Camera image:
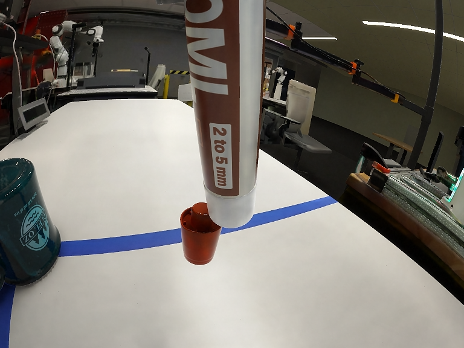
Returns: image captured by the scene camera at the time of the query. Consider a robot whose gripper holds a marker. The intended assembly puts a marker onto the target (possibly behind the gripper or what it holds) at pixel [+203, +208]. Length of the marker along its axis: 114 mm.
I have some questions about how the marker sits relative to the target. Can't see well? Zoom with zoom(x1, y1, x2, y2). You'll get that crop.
zoom(150, 130, 280, 260)
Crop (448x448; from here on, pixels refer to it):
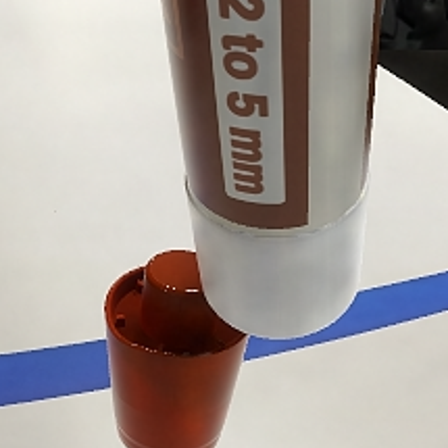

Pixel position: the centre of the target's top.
[183, 269]

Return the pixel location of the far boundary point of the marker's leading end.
[282, 215]

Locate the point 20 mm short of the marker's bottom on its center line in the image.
[276, 139]

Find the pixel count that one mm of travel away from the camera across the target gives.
5.0

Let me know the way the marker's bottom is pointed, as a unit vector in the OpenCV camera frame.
[0.02, 0.74, 0.67]

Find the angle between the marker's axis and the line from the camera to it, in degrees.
37.6

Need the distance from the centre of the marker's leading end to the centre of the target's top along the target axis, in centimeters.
0.34

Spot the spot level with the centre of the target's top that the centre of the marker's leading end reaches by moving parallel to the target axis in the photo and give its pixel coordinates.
[275, 297]

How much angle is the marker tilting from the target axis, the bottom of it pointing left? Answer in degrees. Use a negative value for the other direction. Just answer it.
-9.4

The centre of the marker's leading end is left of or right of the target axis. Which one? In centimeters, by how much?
1.11 cm right

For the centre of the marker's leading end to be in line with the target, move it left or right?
left

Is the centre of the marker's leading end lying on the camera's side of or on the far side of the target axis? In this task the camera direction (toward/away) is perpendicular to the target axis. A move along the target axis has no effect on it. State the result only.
camera's side

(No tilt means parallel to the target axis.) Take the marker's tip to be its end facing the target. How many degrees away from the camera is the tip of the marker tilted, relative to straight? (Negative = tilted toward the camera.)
16.9°

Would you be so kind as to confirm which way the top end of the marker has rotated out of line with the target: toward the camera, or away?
Toward

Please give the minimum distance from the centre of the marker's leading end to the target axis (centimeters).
1.14
